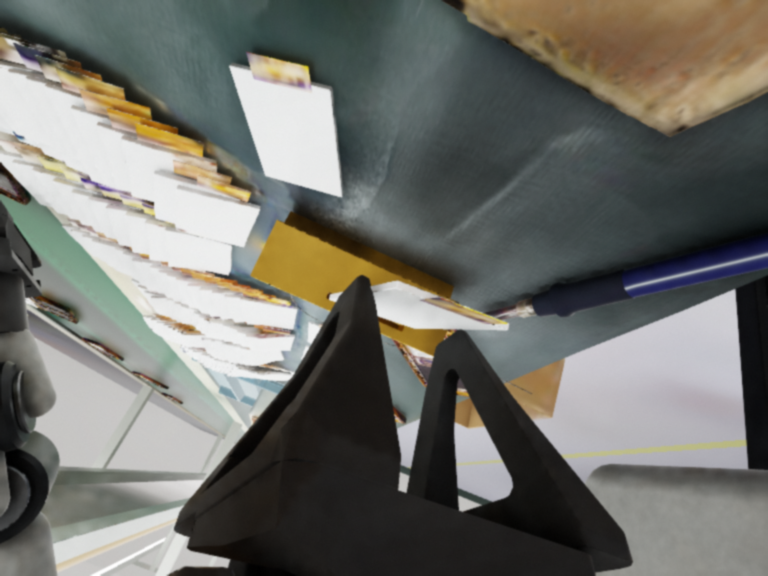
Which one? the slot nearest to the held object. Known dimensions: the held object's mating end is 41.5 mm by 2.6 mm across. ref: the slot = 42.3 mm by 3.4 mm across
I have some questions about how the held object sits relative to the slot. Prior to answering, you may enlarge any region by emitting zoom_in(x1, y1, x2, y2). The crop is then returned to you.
zoom_in(280, 160, 530, 410)
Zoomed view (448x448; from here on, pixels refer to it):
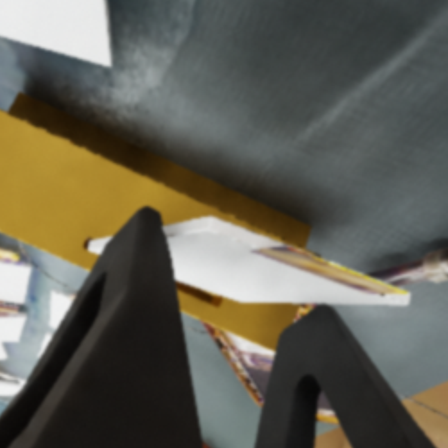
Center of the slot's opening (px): [153, 272]
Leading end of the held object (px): [168, 272]
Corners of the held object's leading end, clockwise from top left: [89, 240], [242, 292], [240, 302], [86, 250]
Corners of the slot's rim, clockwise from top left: [87, 236], [223, 297], [218, 307], [82, 247]
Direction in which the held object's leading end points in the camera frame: [-0.44, 0.06, 0.89]
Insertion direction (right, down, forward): [-0.13, 0.06, 0.99]
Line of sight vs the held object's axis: 25°
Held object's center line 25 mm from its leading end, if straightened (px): [181, 272]
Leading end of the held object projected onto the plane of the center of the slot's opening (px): [154, 273]

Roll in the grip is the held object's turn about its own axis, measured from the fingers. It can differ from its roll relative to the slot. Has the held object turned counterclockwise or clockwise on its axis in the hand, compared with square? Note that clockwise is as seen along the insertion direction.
Counterclockwise

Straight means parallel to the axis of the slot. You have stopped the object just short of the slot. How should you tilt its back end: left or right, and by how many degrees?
Left, 19°

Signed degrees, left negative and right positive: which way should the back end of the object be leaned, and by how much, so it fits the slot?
-19°

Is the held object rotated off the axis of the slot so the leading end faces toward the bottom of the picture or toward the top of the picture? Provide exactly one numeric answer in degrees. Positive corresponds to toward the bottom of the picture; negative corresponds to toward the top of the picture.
0

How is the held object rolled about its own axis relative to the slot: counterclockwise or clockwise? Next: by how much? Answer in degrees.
7° counterclockwise
